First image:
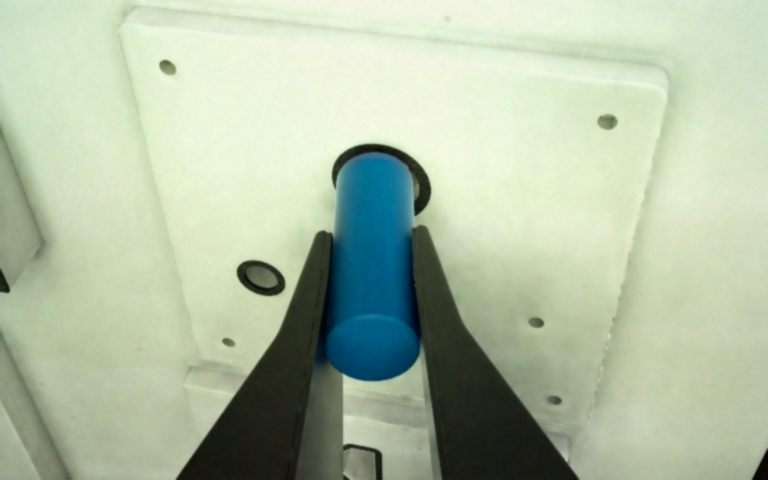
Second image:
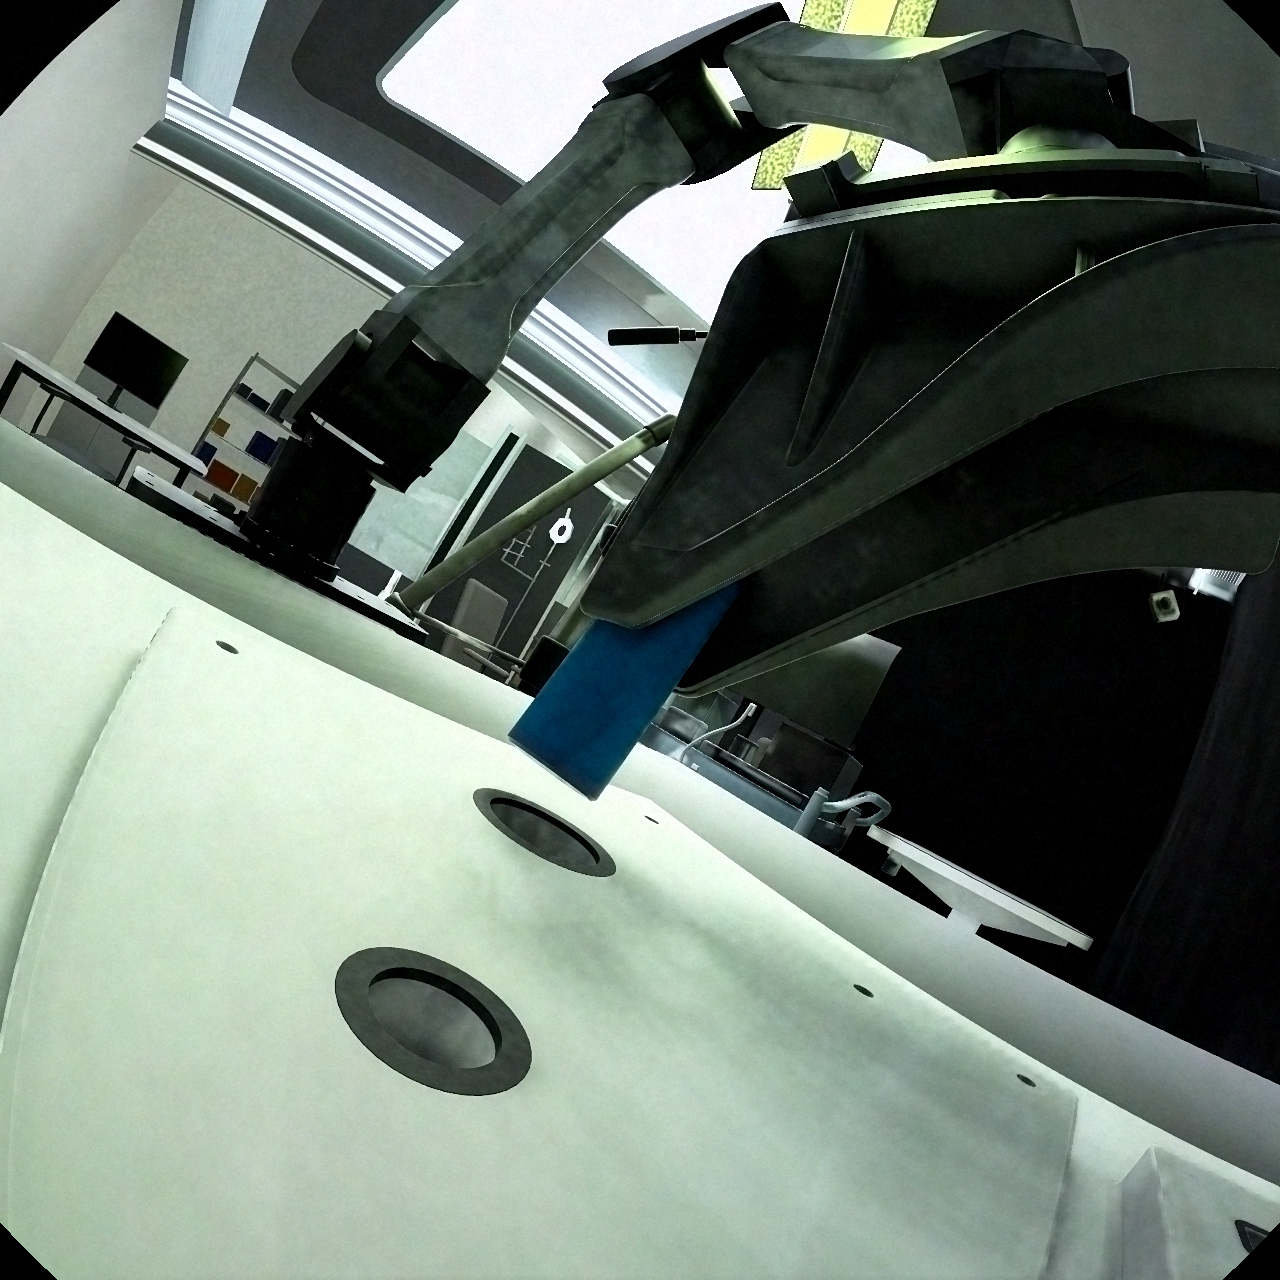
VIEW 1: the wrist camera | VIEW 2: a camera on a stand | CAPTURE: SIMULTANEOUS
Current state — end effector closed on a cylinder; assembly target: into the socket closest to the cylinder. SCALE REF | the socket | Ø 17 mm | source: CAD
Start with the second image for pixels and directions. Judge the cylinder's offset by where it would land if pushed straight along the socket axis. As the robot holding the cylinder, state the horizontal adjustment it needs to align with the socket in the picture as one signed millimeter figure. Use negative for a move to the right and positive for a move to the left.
-3.6 mm
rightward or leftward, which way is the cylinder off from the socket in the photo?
leftward
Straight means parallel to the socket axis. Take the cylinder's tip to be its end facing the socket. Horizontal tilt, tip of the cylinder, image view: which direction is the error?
Left
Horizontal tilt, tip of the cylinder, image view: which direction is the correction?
Right
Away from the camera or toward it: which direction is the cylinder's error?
Away from the camera.
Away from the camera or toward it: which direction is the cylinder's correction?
Toward the camera.
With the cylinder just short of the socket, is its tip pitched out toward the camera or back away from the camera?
Out toward the camera
